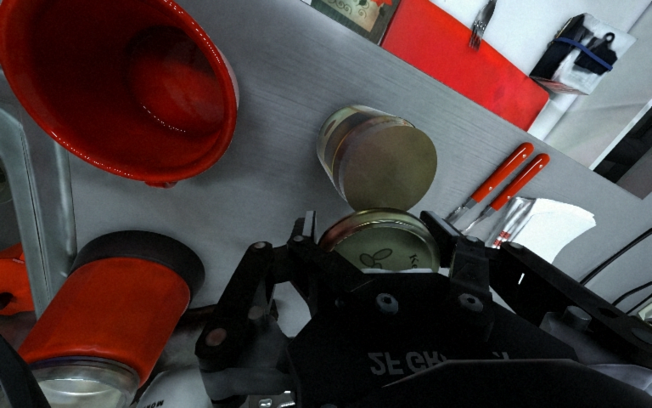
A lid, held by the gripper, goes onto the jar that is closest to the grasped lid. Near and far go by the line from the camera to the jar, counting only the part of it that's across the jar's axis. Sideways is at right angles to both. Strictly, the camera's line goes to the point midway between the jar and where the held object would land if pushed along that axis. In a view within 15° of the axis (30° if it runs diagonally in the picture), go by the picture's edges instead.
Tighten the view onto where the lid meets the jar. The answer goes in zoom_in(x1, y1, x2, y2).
zoom_in(260, 50, 590, 380)
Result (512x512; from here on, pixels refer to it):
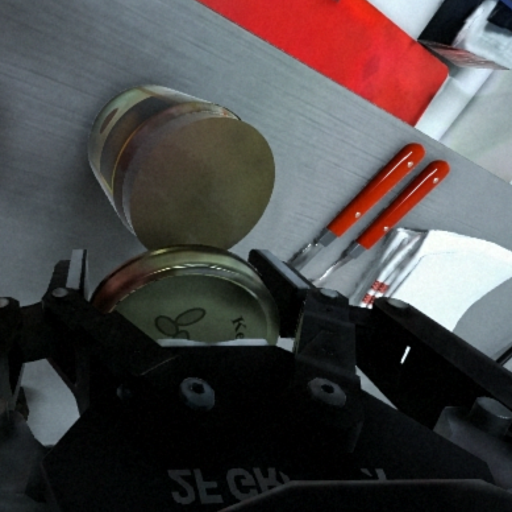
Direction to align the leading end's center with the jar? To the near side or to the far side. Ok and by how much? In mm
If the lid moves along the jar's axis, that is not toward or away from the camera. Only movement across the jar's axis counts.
18.8 mm to the near side
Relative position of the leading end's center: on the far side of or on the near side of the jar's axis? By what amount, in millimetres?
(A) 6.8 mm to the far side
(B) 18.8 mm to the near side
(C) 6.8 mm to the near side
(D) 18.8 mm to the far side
D
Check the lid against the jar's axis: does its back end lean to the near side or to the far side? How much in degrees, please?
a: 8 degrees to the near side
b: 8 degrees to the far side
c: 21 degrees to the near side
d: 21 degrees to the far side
a
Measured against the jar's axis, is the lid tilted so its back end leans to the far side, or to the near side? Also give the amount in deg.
8 degrees to the near side
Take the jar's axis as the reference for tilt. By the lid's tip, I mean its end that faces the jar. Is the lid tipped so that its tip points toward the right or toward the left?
Its tip points toward the right.
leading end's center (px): [176, 323]
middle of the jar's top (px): [204, 197]
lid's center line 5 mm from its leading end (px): [179, 332]
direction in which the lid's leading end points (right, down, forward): [-0.02, -0.48, 0.87]
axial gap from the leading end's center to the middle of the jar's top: 31.0 mm
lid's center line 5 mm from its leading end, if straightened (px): [181, 332]
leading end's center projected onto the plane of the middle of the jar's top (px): [151, 279]
